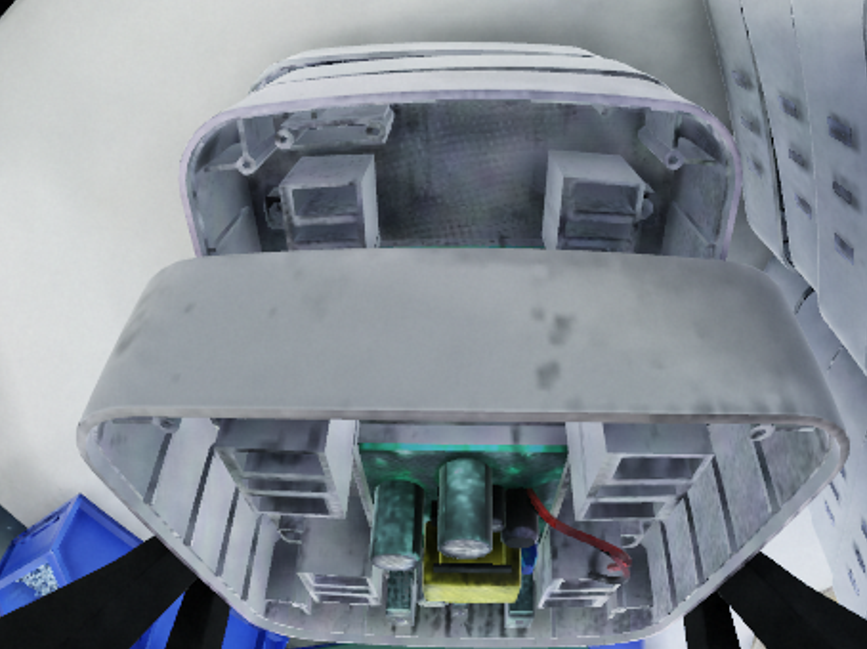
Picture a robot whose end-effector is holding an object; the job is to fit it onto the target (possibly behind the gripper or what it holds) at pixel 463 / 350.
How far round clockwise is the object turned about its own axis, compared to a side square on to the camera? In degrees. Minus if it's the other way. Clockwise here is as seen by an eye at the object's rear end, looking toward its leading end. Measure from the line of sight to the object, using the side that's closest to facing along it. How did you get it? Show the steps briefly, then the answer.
Across its leading end, its midline runs from [217, 450] to [706, 456]
Square to the camera, that would run from [218, 450] to [706, 455]
So it's rolled about 0°
Final answer: 0
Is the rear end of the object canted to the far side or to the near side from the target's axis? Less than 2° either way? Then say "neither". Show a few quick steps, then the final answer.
If it were straight, the object would be seen about 46° from end-on
It's seen about 59° from end-on
Its rear end leans 59 - 46 = 13° to the far side, so its leading end points to the near side
Final answer: far side
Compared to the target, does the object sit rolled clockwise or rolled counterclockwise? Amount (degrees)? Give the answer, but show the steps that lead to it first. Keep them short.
Across its leading end, its midline runs from [217, 450] to [706, 456]
Matched to the target, that would run from [219, 452] to [707, 454]
So it's rolled about 1° clockwise
Final answer: clockwise, 1°
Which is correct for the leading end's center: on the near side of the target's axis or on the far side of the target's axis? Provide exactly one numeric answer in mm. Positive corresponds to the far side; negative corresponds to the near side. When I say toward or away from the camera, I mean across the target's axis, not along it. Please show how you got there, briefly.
Leading end at [462, 455], target at [463, 350]
Gap along the axis ≈ 14.6 mm
Pushed straight on, it lands at [462, 402]
Its miss has a component of 52.4 px to the far side
Scale that way ≈ 4.14 px/mm
Offset = 52.4 / 4.14 = 12.7 mm
Final answer: 12.7
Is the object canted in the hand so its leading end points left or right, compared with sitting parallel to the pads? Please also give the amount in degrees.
left, 1°
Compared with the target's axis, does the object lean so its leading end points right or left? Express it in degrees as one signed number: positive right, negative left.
1
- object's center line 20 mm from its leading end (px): [460, 560]
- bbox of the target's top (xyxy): [159, 109, 758, 510]
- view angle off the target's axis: 35°
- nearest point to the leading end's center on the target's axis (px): [463, 401]
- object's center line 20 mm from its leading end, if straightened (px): [462, 547]
